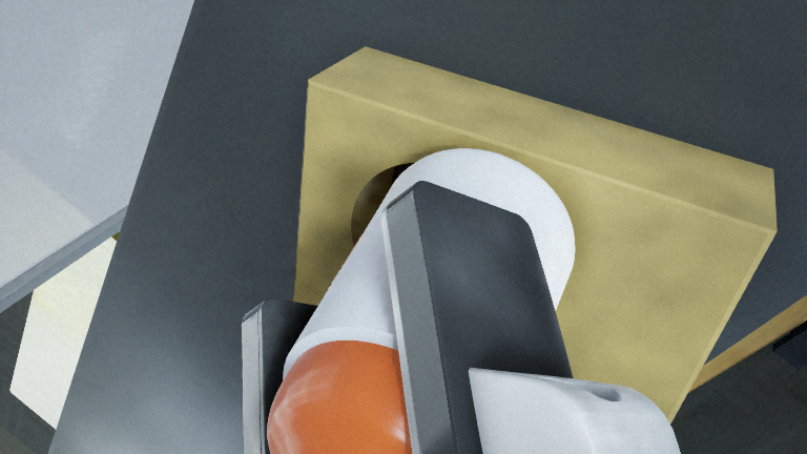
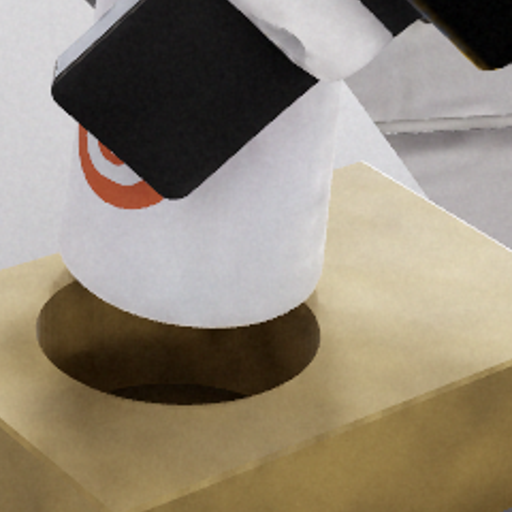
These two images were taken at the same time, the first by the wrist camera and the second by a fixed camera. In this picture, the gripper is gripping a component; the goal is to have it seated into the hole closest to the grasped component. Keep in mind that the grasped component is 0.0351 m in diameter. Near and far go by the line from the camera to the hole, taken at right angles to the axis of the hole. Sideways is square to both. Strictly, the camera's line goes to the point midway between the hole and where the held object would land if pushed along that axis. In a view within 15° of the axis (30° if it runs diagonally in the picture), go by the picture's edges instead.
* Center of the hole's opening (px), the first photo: [434, 248]
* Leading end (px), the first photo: [479, 230]
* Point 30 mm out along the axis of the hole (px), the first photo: [365, 341]
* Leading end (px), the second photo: [189, 266]
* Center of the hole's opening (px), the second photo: [179, 328]
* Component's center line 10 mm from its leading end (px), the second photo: [198, 200]
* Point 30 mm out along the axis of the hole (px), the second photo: [186, 118]
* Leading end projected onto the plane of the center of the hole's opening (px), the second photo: [188, 282]
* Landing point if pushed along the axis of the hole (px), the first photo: [483, 223]
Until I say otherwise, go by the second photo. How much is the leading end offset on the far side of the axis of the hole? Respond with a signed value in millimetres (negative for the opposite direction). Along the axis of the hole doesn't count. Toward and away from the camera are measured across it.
12.4
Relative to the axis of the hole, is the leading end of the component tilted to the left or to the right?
Left
